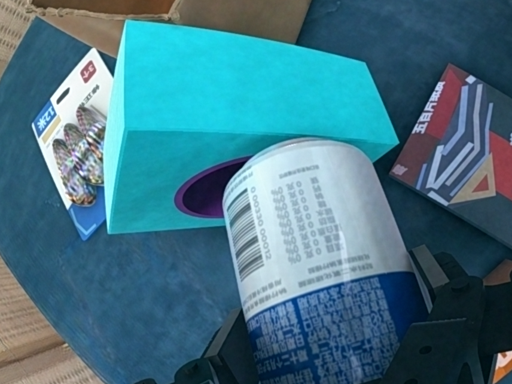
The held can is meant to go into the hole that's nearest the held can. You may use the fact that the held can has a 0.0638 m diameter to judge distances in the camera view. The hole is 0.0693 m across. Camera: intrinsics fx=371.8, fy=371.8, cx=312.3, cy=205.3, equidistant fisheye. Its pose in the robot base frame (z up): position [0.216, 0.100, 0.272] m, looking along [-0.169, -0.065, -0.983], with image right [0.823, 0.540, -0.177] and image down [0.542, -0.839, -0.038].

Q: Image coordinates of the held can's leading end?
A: [293, 172]

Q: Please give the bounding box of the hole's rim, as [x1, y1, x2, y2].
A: [182, 157, 312, 215]

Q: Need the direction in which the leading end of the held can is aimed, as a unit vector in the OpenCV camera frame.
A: [-0.26, -0.87, 0.42]

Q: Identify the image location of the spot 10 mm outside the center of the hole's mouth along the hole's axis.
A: [252, 208]

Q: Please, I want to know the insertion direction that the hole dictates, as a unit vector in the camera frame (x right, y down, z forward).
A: [-0.26, -0.92, 0.29]

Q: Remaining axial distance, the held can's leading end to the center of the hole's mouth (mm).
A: 10.8 mm

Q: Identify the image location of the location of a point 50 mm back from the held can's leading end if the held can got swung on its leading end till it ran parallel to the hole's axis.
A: [326, 287]

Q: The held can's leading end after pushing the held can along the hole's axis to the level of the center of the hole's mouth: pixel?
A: [287, 150]

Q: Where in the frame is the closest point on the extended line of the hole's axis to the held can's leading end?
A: [252, 210]

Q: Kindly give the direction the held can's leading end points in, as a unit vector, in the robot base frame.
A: [-0.76, 0.56, -0.34]

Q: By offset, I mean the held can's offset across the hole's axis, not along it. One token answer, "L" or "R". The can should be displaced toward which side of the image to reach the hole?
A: L

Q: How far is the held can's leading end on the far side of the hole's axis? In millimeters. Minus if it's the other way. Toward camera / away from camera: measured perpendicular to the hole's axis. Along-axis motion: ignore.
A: -34.4

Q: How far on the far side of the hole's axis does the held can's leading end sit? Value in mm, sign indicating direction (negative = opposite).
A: -34.4

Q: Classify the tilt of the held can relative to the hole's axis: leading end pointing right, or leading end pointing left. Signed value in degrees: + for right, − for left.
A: 0.2

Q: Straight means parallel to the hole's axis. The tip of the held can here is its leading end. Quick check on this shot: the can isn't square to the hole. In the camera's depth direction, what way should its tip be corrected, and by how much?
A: Toward the camera, 8.1°

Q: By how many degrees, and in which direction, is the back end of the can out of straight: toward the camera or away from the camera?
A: 8.1°, toward the camera

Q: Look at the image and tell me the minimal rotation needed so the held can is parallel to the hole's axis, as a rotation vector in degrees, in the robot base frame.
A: [5, 6, -2]

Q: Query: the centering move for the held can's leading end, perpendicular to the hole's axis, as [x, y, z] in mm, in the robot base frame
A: [-14.8, -27.7, -26.6]
